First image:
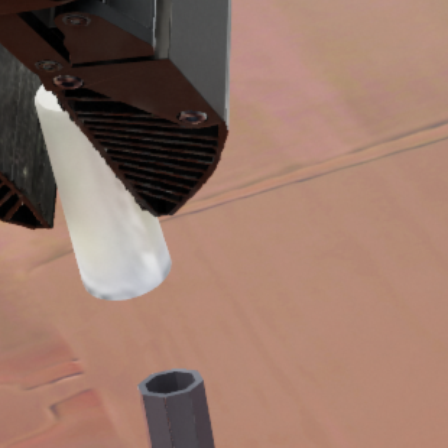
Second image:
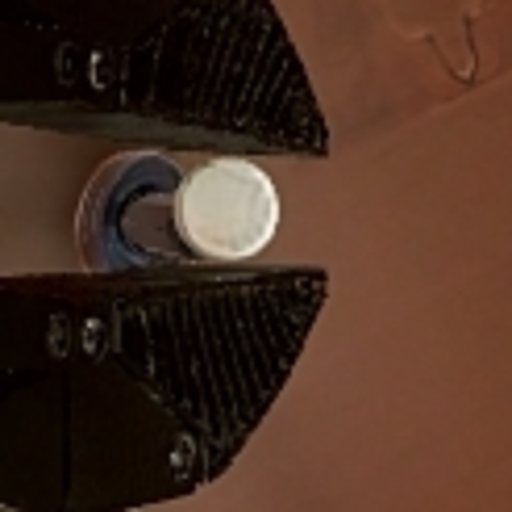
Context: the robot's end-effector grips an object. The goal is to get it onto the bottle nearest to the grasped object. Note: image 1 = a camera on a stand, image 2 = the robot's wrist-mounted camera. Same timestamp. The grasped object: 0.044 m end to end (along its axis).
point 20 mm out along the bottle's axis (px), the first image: [153, 288]
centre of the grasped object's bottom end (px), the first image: [127, 271]
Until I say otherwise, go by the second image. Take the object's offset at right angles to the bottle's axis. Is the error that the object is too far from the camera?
No
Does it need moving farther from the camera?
Yes.
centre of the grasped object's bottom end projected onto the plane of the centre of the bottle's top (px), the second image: [185, 207]
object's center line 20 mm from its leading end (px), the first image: [102, 189]
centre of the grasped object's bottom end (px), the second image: [220, 210]
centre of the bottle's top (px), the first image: [170, 382]
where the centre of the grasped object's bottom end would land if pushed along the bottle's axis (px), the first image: [148, 388]
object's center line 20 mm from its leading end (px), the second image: [223, 209]
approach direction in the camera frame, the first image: [0.14, 0.92, 0.37]
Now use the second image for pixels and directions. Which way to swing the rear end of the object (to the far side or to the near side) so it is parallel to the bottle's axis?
far side
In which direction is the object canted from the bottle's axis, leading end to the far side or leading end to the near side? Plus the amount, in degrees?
far side, 15°
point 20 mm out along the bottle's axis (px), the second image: [225, 231]
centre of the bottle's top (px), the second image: [196, 228]
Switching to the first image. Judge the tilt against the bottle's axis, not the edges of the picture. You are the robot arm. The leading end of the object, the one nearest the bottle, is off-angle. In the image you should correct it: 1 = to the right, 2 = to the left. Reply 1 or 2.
2
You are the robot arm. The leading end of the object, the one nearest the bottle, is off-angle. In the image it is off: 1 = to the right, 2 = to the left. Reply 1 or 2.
1
